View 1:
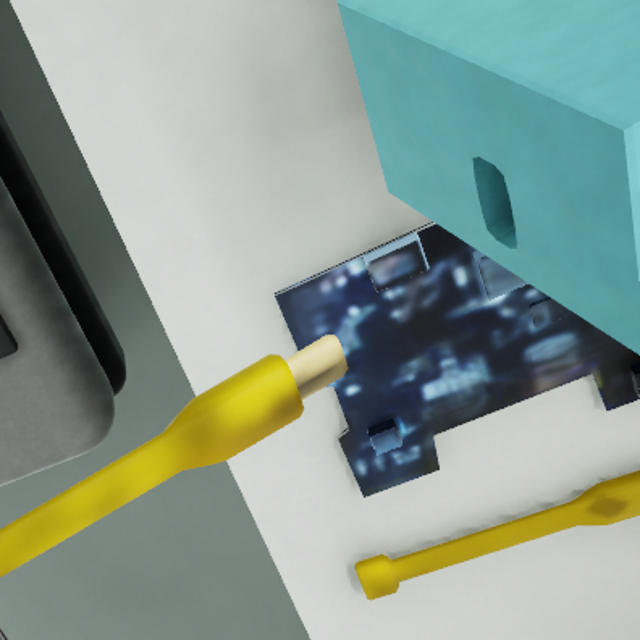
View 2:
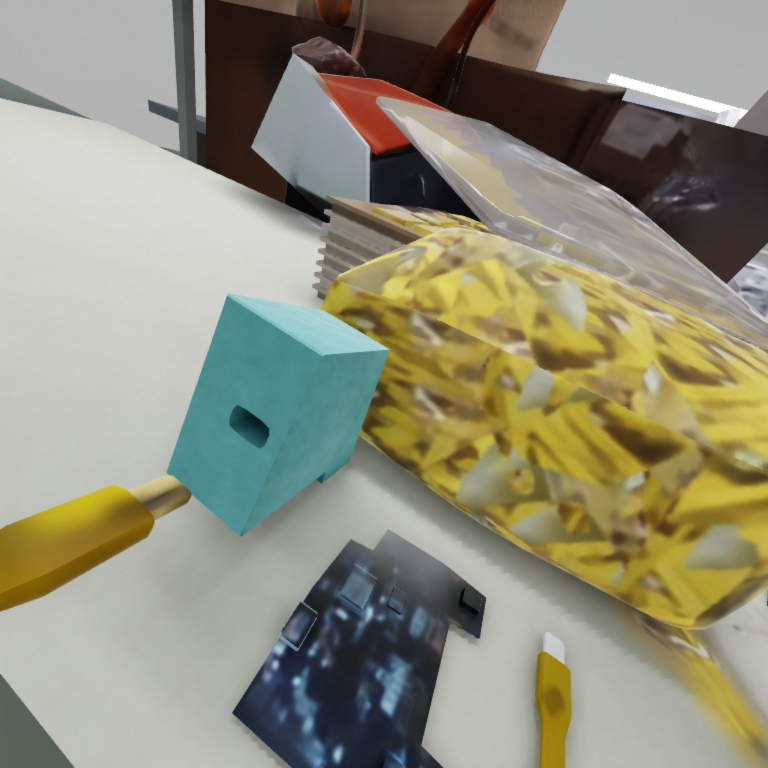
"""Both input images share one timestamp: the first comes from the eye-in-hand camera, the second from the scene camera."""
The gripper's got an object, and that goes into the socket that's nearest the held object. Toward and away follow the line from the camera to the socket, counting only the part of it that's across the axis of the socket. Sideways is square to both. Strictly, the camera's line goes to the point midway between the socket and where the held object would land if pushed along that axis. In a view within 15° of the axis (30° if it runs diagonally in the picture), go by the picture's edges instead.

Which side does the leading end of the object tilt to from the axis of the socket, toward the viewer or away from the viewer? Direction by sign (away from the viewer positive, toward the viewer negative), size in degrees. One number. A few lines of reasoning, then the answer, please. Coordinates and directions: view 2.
Leading end at (180,486)
10 mm back along its center line: (111,519)
If it were straight, that would be at (112,518)
The difference has a component of 1.1 px away from the viewer
At about 4.32 px/mm, that's 1.1 / 4.32 = 0.3 mm
Its rear end leans asin(0.3 / 10) = 2° that way, so its leading end points toward the viewer
Answer: -2

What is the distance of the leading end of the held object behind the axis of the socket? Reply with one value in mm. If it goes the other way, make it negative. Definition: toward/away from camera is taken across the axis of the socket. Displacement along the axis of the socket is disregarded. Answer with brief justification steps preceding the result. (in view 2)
View 2: leading end at (180,486), socket at (248,426)
View 1: leading end at (341,352), socket at (495,203)
Let g be the gap along the axis, d the offset away from view 2's camera, and s the offset downward in view 2
s ≈ 6.0 mm
In view 2 it looks 12.8 mm out along the axis: 0.71 g + 0.71 d - 0.04 s = 12.8
In view 1 it looks 5.5 mm across the axis (down is positive): -0.97 d + 0.25 s = 5.5
Solving: g = 22.5 mm, d = -4.1 mm
Answer: -4.1

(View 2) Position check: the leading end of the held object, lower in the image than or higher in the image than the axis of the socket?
Lower

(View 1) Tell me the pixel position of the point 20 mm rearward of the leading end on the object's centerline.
(199,435)

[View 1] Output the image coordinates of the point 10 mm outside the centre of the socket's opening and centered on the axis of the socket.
(420,250)

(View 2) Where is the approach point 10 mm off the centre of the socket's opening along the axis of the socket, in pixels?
(213,438)

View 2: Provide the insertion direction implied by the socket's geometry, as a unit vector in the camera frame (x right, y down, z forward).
[0.33, -0.13, 0.94]

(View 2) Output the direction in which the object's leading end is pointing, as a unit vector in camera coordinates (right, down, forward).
[0.35, -0.15, 0.93]

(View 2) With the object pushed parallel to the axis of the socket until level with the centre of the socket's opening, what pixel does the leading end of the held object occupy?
(270,445)

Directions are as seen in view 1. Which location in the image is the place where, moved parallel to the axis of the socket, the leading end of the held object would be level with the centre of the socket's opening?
(502,252)

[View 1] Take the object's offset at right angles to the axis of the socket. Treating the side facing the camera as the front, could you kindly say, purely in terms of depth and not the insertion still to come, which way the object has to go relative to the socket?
Toward the front

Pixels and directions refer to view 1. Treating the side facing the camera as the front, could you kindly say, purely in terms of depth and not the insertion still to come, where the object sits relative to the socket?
Behind it
